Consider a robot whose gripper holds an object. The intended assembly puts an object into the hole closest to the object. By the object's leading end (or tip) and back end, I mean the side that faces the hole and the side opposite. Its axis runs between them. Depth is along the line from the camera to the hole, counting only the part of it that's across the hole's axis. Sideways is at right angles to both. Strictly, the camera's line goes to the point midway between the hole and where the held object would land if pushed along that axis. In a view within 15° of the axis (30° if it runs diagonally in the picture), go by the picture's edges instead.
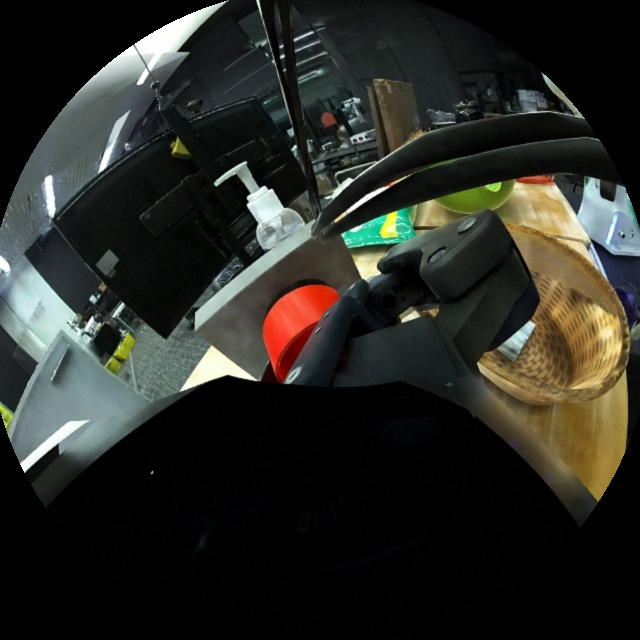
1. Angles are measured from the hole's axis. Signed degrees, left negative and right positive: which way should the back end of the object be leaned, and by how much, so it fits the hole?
+4°
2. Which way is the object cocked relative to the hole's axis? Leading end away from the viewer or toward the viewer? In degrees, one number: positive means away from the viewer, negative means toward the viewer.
-6
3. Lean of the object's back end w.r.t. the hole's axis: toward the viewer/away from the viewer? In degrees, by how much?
Away, 6°
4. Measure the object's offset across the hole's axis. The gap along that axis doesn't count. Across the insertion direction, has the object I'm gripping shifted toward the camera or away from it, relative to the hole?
It has shifted toward the camera.
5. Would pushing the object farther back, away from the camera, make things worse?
No
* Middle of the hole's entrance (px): (304, 317)
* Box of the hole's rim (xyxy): [264, 279, 340, 351]
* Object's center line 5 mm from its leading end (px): (308, 327)
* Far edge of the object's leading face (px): (323, 344)
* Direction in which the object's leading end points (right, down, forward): [-0.42, -0.59, 0.69]
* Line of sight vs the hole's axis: 38°
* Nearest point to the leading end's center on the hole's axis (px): (314, 329)
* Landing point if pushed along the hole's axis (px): (296, 310)
